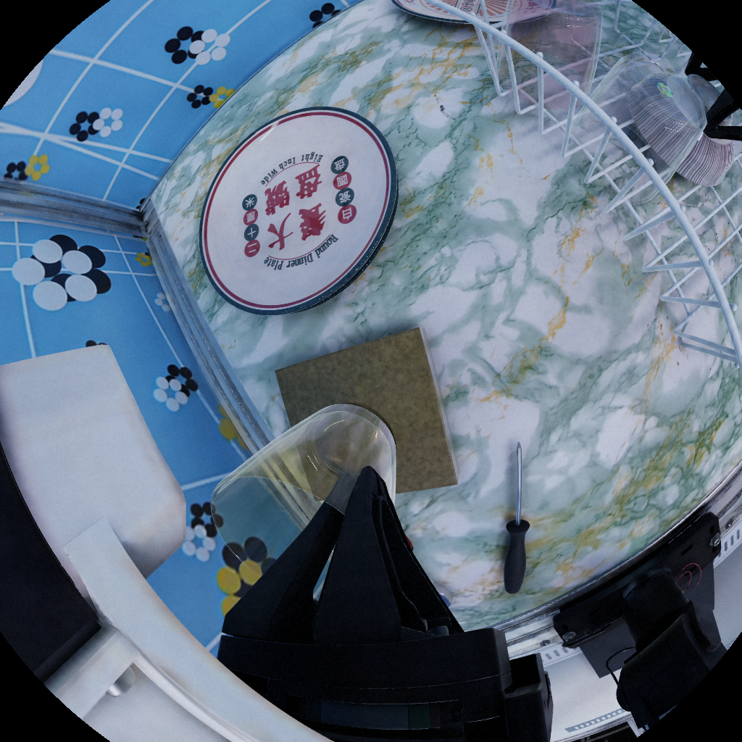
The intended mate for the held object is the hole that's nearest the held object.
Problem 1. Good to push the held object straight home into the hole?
No. Tilt the held object's tail end 4° to the left and 11° toward the top of the picture, pivoting on its leading end. Shift the held object 9 mm to the left and 12 mm toward the bottom of the picture. Then slide it straight in.
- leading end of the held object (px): x=349, y=445
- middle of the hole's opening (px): x=353, y=444
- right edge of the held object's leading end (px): x=395, y=448
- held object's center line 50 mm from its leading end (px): x=323, y=493
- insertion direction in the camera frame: [0.30, -0.11, 0.95]
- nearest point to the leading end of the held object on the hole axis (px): x=337, y=459
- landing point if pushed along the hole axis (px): x=365, y=431
